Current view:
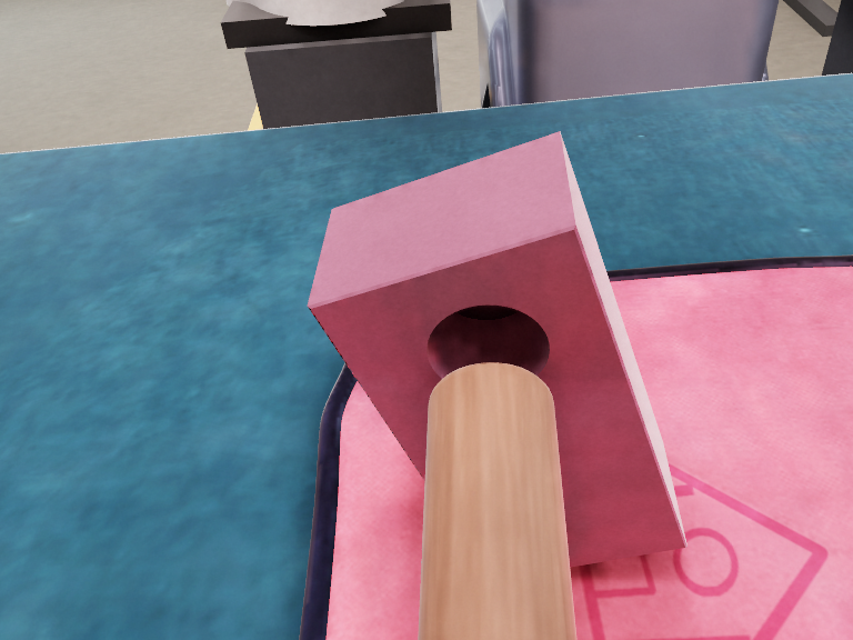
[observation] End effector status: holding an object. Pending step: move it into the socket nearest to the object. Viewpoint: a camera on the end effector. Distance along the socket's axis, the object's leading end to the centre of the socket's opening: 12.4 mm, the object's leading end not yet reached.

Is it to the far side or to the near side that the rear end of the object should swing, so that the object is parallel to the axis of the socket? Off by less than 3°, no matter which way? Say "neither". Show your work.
Leading end at (490, 396)
30 mm back along its center line: (494, 533)
If it were straight, that would be at (493, 525)
The difference has a component of 8.6 px to the far side
At about 3.3 px/mm, that's 8.6 / 3.3 = 2.6 mm
Its rear end leans asin(2.6 / 30) = 5° that way, so its leading end points to the near side
So: Near side
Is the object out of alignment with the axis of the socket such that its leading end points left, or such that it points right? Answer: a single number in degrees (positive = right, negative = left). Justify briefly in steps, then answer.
Leading end at (490, 396)
30 mm back along its center line: (494, 533)
If it were straight, that would be at (493, 525)
The difference has a component of 0.9 px right
At about 5.8 px/mm, that's 0.9 / 5.8 = 0.2 mm
Its rear end leans asin(0.2 / 30) = 0° that way
So: 0
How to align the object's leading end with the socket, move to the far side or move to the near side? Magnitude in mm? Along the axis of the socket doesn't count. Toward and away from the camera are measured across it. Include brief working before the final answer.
Leading end at (490, 396), socket at (487, 351)
Gap along the axis ≈ 12.4 mm
Pushed straight in, it lands at (489, 353)
Its miss has a component of 1.8 px to the far side
Scale that way ≈ 3.39 px/mm
Offset = 1.8 / 3.39 = 0.5 mm
So: Near side, 0.5 mm
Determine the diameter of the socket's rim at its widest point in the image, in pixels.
123 px
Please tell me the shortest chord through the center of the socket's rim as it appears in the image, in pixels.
88 px
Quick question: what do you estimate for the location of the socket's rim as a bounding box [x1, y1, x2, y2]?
[426, 305, 549, 393]
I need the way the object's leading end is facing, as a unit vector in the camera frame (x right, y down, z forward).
[0.04, -0.72, 0.69]
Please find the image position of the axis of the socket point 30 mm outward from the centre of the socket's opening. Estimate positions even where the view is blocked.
(489, 465)
